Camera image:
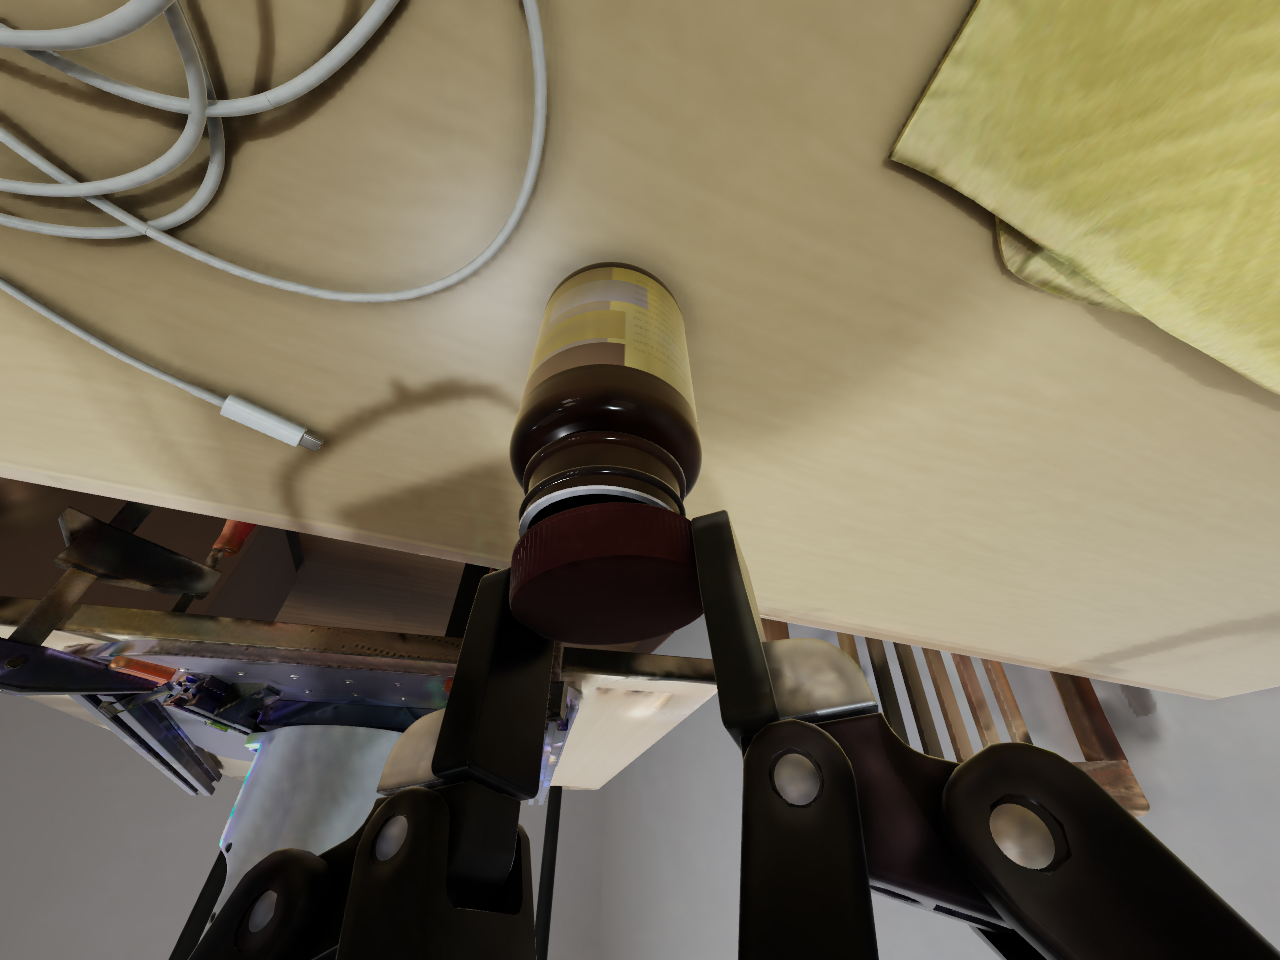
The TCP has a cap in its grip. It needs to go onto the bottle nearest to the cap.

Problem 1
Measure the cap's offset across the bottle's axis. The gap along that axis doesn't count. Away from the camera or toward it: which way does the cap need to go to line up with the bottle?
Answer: toward
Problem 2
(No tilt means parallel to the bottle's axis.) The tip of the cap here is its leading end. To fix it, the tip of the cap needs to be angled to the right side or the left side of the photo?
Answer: It needs to be angled to the right side.
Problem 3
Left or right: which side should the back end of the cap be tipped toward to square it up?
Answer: Left
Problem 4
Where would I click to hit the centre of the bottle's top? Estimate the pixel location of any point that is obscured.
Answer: [602, 541]
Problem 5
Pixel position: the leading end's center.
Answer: [611, 560]
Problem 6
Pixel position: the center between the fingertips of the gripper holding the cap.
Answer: [615, 565]
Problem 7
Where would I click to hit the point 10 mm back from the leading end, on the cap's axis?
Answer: [614, 604]
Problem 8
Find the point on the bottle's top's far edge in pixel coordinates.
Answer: [601, 581]
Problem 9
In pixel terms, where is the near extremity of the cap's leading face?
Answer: [615, 501]
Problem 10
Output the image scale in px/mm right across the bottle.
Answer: 4.7
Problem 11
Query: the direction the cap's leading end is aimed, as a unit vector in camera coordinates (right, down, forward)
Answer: [-0.09, -0.76, 0.65]
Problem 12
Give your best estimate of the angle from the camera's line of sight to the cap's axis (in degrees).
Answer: 60
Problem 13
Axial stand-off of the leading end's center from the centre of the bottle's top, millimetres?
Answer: 3.1 mm
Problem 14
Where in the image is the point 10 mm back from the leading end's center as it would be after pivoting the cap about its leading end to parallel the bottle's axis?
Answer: [610, 604]
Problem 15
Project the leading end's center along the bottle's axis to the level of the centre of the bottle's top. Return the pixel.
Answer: [612, 548]
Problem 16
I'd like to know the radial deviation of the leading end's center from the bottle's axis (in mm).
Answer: 3.6
